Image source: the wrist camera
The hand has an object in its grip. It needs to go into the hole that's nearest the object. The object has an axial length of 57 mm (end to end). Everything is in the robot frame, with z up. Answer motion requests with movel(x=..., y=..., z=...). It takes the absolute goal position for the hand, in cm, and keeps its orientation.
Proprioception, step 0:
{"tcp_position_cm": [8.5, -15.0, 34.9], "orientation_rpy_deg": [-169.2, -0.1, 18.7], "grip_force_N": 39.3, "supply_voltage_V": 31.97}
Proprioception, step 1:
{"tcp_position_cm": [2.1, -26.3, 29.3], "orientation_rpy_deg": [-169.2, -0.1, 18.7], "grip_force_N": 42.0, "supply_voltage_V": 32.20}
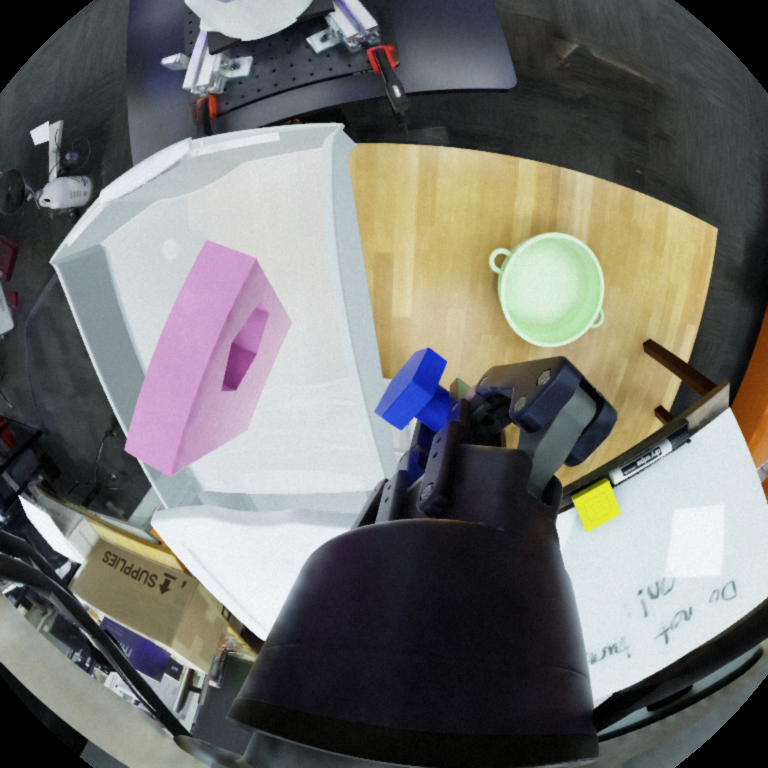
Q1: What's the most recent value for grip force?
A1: 42.0 N
